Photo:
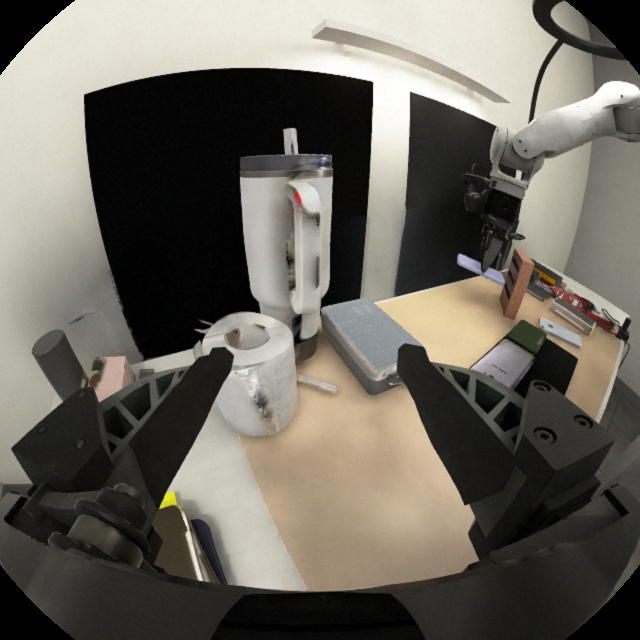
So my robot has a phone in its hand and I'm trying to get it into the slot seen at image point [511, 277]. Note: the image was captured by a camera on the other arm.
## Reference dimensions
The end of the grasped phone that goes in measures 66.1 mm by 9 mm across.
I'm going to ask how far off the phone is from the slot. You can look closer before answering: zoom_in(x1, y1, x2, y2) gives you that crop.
zoom_in(430, 230, 530, 330)
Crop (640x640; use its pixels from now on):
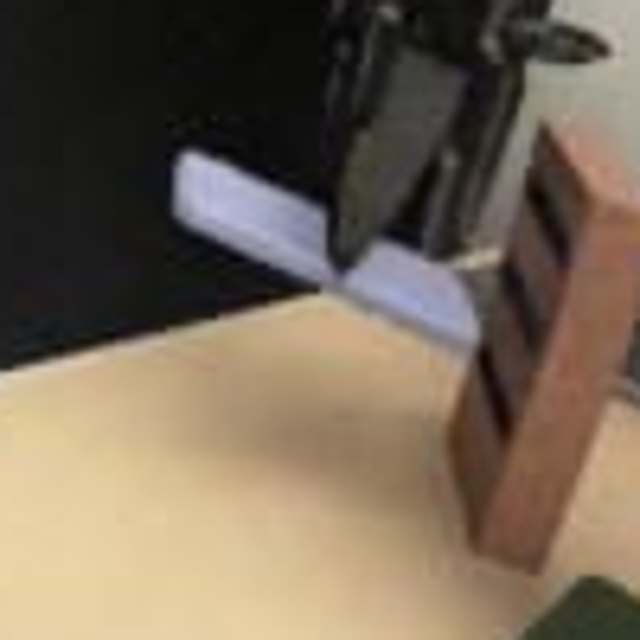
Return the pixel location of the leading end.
[468, 318]
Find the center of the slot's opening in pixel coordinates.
[520, 303]
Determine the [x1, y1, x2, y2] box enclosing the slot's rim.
[503, 259, 538, 353]
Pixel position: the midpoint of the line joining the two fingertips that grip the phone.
[323, 257]
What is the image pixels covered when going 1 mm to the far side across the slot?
0.7
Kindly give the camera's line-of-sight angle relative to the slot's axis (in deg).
76
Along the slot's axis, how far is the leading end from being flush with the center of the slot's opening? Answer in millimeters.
15 mm
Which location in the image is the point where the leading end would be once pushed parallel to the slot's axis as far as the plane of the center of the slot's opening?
[507, 330]
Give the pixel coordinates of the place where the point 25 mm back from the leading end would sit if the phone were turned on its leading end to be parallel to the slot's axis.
[402, 299]
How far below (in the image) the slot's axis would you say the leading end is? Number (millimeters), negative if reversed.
+10
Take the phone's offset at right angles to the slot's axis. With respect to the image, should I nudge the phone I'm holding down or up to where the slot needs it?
up
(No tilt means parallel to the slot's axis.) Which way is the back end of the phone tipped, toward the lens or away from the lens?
Toward the lens
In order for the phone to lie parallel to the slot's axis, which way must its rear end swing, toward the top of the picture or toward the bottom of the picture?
down
